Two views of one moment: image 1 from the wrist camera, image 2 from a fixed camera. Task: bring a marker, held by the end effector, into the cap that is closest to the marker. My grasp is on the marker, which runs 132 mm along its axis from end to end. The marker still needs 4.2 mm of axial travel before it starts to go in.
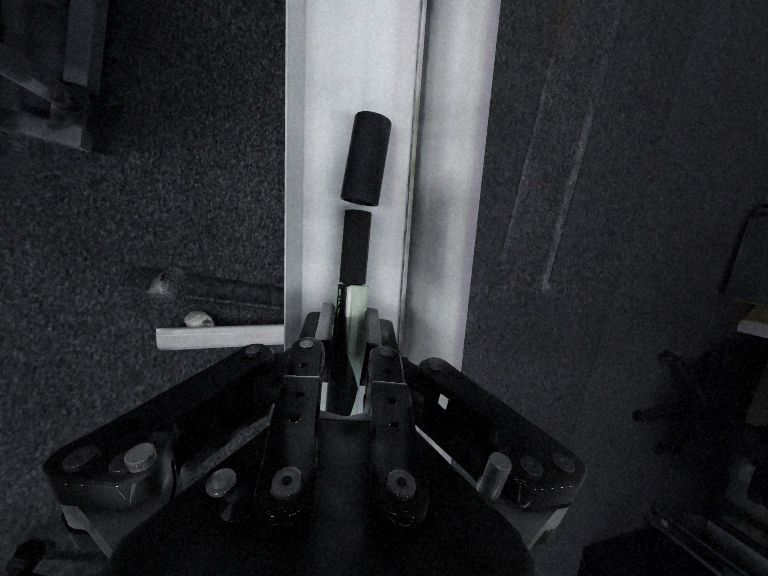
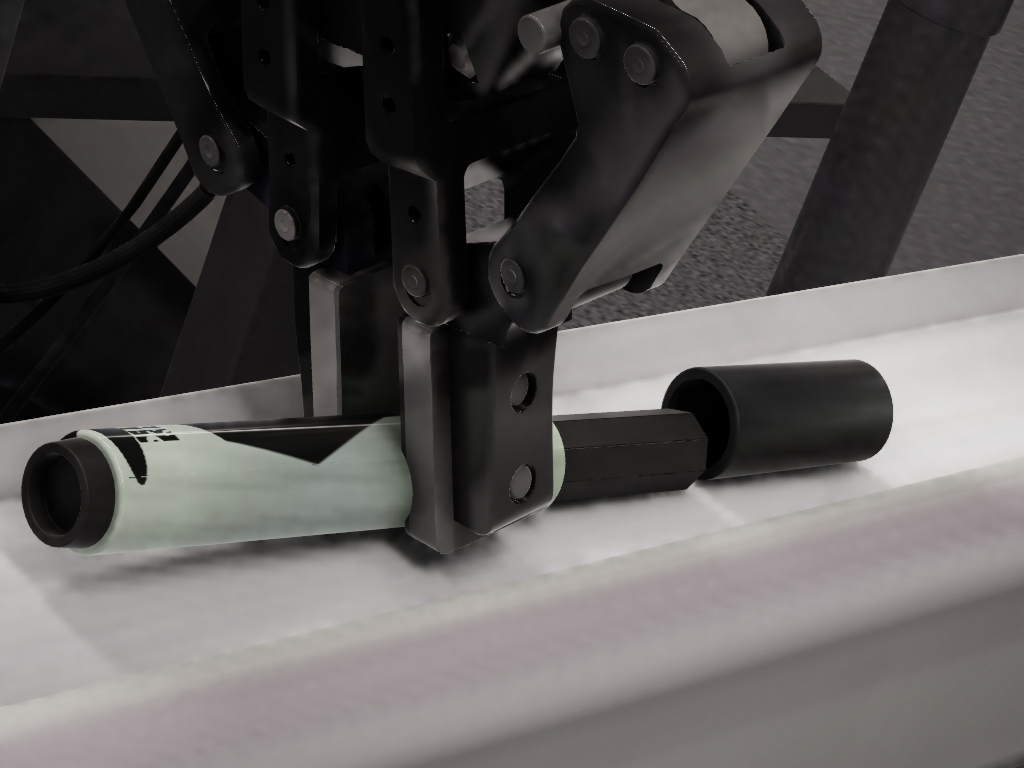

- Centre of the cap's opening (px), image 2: [697, 423]
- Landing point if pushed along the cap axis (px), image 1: [360, 203]

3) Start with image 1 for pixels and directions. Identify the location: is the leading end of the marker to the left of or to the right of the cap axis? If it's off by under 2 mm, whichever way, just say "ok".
ok
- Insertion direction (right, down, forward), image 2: [0.75, -0.05, 0.66]
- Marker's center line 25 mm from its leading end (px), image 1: [354, 261]
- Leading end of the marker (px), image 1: [358, 211]
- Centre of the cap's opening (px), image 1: [359, 202]

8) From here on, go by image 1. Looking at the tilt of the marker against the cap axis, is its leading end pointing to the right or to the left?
Left

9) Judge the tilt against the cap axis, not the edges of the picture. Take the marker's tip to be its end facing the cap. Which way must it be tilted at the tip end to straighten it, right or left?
right
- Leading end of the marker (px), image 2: [677, 449]
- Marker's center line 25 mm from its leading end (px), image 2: [575, 456]
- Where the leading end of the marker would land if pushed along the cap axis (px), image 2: [695, 447]
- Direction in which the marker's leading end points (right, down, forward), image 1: [0.09, -0.99, -0.08]

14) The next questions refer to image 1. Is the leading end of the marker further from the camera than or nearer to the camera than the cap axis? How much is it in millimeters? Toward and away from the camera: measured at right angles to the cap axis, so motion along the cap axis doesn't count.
3.9 mm further

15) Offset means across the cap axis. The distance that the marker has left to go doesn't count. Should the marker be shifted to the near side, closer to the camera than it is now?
Yes

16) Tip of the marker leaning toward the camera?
No

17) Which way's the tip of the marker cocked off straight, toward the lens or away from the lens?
Away

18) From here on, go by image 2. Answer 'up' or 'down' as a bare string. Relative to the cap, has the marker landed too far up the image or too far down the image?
down

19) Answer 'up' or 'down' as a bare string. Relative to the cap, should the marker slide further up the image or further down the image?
up
